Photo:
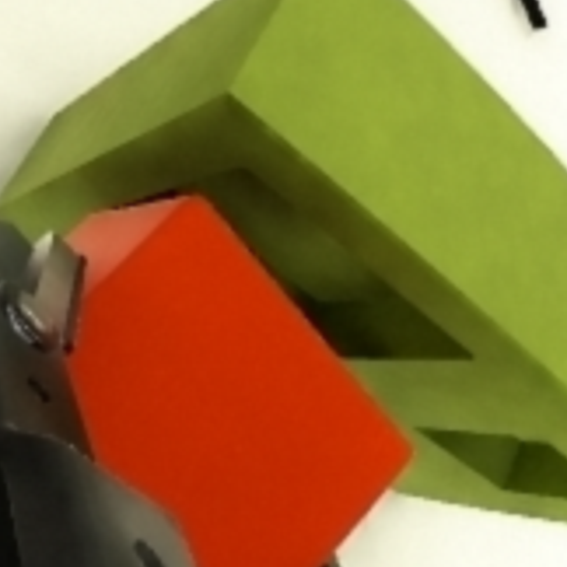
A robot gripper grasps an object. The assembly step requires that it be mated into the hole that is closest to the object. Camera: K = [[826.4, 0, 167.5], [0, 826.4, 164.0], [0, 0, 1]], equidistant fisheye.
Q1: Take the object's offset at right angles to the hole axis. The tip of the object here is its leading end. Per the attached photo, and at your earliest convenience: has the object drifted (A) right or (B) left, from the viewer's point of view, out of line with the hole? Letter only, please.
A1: B

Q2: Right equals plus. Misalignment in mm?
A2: -2 mm

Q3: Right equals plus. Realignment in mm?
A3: 2 mm

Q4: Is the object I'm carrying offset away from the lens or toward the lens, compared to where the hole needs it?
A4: It's offset toward the lens.

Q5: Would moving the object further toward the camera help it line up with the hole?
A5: No

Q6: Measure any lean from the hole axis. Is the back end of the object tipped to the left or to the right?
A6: left
